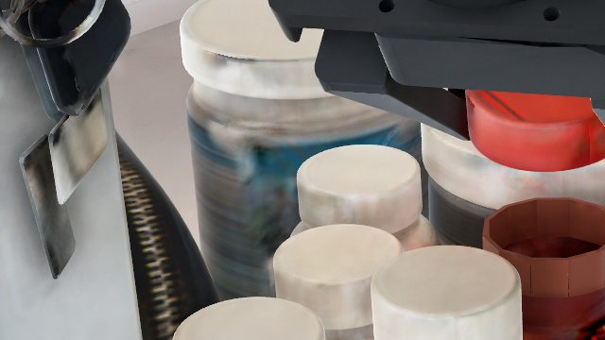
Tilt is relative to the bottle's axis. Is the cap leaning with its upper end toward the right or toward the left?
Its upper end is leaning toward the left.
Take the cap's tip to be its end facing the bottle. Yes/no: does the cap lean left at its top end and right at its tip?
yes
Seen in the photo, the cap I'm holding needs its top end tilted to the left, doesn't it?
No
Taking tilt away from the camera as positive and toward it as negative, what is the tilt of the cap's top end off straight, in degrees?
-7.6°
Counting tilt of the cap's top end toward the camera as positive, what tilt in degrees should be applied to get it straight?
-7.6°
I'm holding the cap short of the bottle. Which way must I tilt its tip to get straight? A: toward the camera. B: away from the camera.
A
